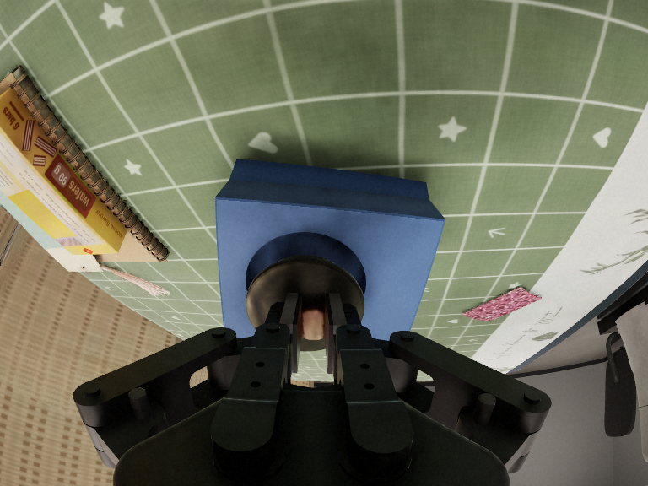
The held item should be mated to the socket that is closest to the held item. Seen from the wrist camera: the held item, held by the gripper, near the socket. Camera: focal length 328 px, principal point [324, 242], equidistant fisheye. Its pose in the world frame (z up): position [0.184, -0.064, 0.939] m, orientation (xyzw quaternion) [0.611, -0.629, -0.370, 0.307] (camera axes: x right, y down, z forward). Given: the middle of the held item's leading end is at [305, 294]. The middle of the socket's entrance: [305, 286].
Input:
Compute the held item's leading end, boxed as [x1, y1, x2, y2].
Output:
[259, 254, 352, 328]

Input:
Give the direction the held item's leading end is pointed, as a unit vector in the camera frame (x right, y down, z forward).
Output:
[-0.02, -0.48, 0.88]

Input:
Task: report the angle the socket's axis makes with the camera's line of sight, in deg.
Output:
35.9 degrees

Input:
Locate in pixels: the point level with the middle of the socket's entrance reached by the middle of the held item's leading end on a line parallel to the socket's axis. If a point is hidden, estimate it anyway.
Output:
[305, 293]

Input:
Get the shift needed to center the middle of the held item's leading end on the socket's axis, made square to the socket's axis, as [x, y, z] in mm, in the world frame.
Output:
[4.1, -0.2, -2.3]

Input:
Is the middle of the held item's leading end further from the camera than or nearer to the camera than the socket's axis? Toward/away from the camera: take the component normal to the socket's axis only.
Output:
further

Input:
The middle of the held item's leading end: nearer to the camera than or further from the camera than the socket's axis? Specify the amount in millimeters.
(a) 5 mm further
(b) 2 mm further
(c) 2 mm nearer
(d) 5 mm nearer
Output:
a

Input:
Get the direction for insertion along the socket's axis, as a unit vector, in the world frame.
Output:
[-0.48, 0.10, -0.87]

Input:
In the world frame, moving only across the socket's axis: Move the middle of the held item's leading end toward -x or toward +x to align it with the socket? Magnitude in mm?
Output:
+x, 4 mm

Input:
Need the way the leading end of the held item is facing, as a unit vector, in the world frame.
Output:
[-0.48, 0.11, -0.87]

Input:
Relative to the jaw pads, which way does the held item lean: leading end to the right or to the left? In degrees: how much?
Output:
left, 0.2 degrees
